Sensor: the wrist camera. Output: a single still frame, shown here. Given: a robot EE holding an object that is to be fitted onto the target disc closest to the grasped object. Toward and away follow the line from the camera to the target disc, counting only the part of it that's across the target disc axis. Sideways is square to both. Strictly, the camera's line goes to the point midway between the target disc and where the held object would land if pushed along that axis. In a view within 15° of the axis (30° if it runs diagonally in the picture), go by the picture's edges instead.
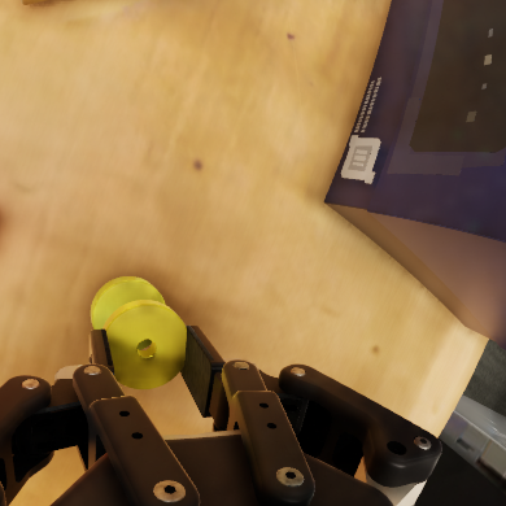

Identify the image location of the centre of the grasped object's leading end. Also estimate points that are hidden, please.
(142, 341)
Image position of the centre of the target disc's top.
(130, 317)
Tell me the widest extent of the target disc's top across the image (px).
76 px
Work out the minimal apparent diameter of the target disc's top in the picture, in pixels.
71 px
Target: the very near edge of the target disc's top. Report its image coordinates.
(111, 285)
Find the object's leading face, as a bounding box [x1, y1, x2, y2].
[99, 299, 184, 381]
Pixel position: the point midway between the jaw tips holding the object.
(143, 347)
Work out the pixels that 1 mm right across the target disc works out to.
2.2
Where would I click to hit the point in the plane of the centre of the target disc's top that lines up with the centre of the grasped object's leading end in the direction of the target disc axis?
(132, 324)
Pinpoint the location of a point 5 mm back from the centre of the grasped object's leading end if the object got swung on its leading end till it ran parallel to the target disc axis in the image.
(145, 346)
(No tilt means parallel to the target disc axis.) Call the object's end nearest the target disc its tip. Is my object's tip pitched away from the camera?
Yes.
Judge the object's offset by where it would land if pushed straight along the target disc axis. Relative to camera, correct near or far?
Near
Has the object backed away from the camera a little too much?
Yes
